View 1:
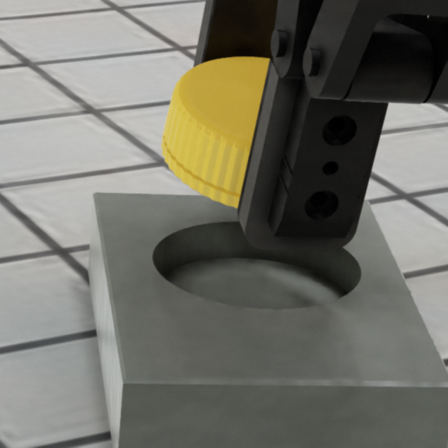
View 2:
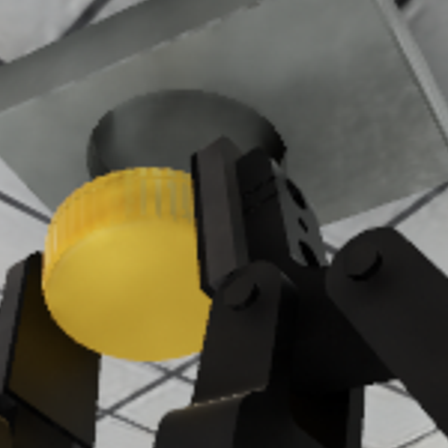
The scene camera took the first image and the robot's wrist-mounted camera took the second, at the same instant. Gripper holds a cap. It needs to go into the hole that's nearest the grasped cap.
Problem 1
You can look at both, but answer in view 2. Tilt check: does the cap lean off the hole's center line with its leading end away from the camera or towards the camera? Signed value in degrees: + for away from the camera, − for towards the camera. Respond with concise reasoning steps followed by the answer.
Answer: If it were straight, the cap would be seen about 51° from end-on
It's seen about 42° from end-on
Its back end leans 51 - 42 = 9° towards the camera, so its leading end points away from the camera
=> 9

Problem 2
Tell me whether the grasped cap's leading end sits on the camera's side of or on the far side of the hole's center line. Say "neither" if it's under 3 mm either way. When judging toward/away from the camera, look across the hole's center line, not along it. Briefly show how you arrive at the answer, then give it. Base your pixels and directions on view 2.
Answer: View 2: leading end at (148, 248), hole at (186, 166)
View 1: leading end at (260, 161), hole at (257, 263)
Let g be the gap along the axis, d the offset away from view 2's camera, and s the offset to the right in view 2
s ≈ -5.5 mm
In view 2 it looks 16.5 mm out along the axis: 0.71 g + 0.7 d + 0.02 s = 16.5
In view 1 it looks -1.4 mm across the axis (right is positive): -0.9 d - 0.43 s = -1.4
Solving: g = 19.3 mm, d = 4.2 mm
=> far side

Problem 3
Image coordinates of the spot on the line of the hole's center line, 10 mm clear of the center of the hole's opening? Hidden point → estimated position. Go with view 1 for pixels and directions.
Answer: (261, 217)

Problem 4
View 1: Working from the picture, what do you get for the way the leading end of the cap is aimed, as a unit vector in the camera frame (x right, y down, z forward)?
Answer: [-0.20, 0.84, 0.50]

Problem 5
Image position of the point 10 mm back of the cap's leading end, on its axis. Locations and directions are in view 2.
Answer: (149, 284)

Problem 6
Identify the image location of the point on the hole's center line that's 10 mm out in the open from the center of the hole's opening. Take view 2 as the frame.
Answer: (182, 202)

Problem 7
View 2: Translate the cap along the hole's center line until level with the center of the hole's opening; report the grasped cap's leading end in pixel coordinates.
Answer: (158, 177)

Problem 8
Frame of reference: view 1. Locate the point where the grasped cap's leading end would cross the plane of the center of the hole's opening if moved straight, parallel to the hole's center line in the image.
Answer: (251, 248)
